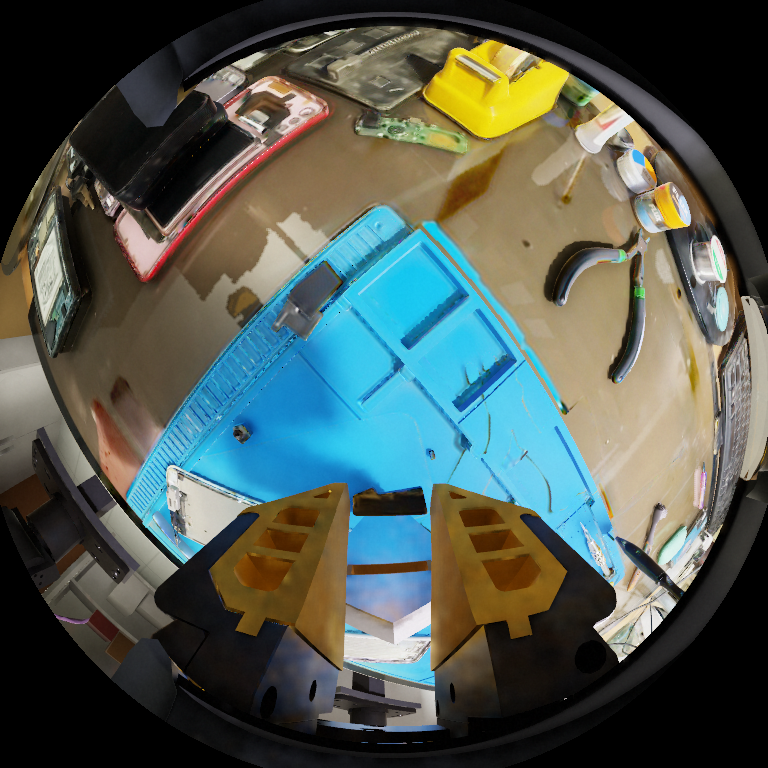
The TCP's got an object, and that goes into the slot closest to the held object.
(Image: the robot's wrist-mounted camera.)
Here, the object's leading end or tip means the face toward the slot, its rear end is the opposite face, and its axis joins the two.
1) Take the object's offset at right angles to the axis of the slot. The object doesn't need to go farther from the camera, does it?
No, it doesn't.
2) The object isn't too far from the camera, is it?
Yes, it is.
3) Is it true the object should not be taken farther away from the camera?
Yes
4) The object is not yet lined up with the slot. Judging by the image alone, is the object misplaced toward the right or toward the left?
Toward the right
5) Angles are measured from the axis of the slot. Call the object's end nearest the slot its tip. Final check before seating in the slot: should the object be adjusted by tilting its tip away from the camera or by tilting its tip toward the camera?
It should be adjusted by tilting its tip 8° away from the camera.
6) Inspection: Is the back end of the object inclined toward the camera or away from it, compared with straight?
The back end is inclined 8° away from the camera.
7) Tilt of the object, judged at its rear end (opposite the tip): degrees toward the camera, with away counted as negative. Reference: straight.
-8°
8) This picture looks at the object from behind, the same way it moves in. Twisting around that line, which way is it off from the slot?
Clockwise.
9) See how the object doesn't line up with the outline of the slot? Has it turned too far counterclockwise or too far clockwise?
clockwise
